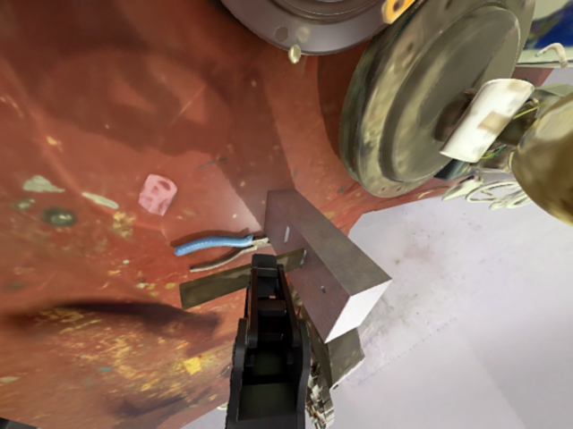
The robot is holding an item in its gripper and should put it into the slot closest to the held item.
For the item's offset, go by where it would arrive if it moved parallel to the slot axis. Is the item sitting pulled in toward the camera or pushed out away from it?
Pulled in toward the camera, 3.5 mm.
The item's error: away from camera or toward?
Toward the camera.
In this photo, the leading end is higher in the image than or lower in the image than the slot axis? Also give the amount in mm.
0.5 mm higher
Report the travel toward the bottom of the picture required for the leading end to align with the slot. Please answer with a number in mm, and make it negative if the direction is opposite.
+0.5
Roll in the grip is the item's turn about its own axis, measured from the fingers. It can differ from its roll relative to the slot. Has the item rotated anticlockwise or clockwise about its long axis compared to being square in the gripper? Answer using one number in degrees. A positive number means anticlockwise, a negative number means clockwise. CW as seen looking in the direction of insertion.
-1
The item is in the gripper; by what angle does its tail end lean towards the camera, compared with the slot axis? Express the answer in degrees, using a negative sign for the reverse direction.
+7
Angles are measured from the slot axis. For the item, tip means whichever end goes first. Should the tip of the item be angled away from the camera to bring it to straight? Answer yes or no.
no
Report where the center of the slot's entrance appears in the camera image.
(302, 258)
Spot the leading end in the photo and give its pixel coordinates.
(300, 258)
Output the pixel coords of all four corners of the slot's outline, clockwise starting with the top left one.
(303, 247), (306, 251), (301, 269), (298, 265)
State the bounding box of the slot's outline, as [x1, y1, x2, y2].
[298, 247, 306, 269]
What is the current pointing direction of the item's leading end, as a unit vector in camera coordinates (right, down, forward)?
[0.83, -0.12, 0.55]
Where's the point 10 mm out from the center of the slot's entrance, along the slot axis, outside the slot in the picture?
(292, 260)
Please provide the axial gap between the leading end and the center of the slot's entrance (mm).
3.1
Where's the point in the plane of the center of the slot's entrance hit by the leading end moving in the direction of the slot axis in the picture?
(303, 257)
